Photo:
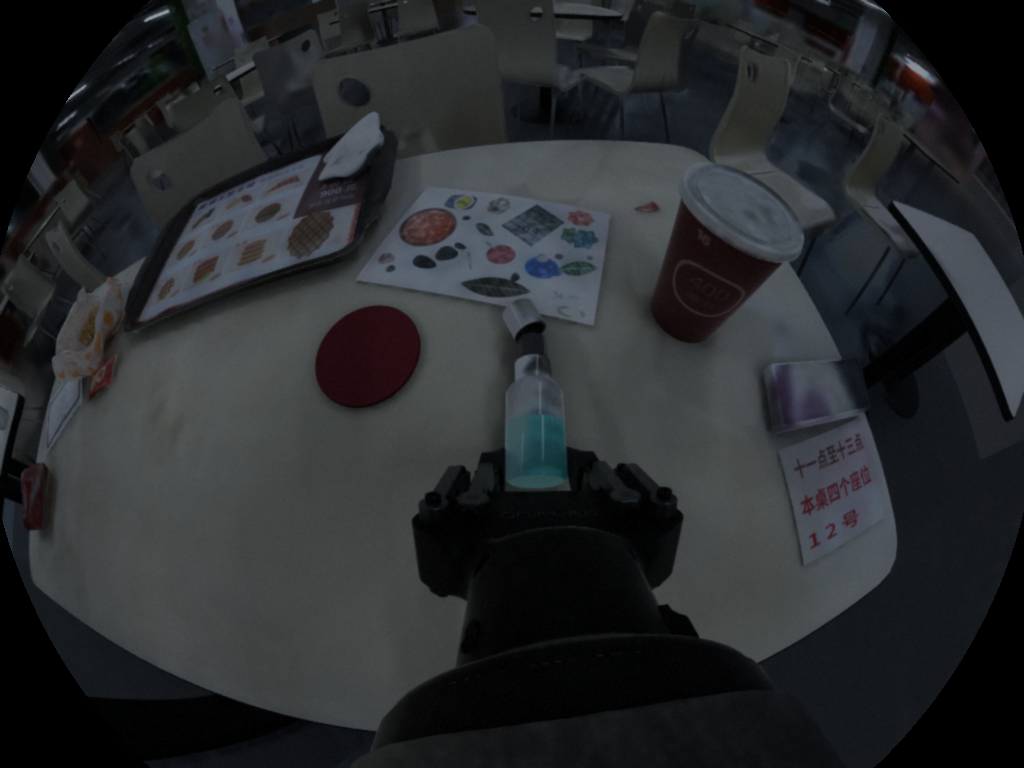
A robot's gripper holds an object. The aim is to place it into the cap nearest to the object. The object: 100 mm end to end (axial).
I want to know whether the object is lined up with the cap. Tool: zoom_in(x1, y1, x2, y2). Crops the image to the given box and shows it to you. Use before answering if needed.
zoom_in(500, 290, 630, 420)
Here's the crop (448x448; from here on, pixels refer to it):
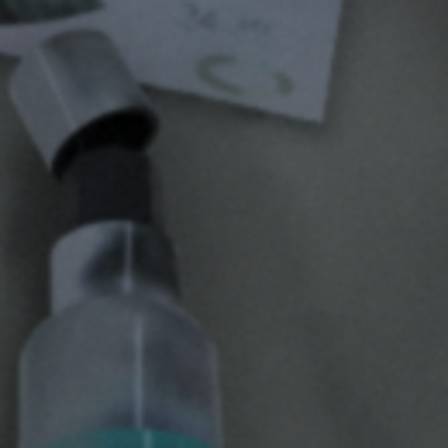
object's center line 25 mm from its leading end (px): (115, 279)
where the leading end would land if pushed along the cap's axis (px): (97, 149)
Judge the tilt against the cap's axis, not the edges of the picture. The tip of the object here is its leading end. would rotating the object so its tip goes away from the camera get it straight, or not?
no
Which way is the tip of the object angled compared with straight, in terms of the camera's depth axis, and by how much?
Away from the camera, 13°
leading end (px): (112, 175)
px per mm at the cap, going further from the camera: 2.3
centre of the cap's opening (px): (106, 146)
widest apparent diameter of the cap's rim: 103 px
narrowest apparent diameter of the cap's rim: 49 px
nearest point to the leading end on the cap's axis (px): (120, 172)
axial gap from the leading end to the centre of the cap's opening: 6.9 mm
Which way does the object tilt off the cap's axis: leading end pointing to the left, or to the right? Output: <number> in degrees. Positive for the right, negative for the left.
22
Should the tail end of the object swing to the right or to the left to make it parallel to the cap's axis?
right
